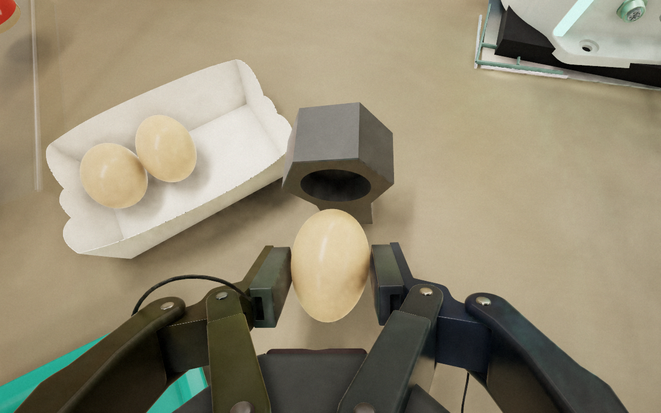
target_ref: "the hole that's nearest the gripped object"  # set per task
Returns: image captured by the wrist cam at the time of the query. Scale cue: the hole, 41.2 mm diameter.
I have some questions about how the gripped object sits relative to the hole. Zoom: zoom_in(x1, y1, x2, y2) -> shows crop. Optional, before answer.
zoom_in(210, 110, 430, 330)
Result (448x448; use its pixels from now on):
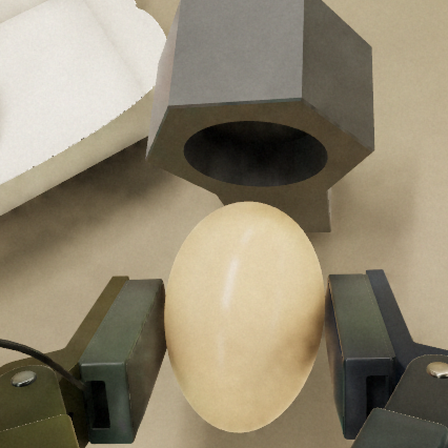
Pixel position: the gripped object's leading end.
(252, 203)
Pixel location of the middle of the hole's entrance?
(255, 157)
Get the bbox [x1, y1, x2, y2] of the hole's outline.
[183, 121, 327, 186]
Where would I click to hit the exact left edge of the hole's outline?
(183, 153)
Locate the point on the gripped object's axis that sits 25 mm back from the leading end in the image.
(245, 293)
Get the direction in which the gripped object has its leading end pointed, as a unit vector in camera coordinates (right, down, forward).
[0.08, -0.96, 0.26]
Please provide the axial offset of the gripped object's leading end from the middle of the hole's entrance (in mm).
14.2
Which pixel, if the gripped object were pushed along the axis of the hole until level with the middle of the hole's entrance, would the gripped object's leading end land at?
(255, 158)
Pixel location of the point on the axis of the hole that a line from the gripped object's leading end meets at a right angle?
(252, 203)
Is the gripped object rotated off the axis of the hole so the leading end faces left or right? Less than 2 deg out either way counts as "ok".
ok
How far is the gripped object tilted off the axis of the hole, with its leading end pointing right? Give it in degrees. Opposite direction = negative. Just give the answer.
1
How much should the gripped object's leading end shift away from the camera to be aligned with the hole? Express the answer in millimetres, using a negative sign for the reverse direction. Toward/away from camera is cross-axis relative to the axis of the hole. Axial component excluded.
-0.5
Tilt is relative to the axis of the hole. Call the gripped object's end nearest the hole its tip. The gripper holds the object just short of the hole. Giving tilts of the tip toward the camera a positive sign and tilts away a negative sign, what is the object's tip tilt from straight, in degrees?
+8°
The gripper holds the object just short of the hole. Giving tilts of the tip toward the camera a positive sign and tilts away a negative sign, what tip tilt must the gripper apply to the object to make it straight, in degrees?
-8°
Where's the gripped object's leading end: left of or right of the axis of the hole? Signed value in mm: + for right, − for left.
0.0
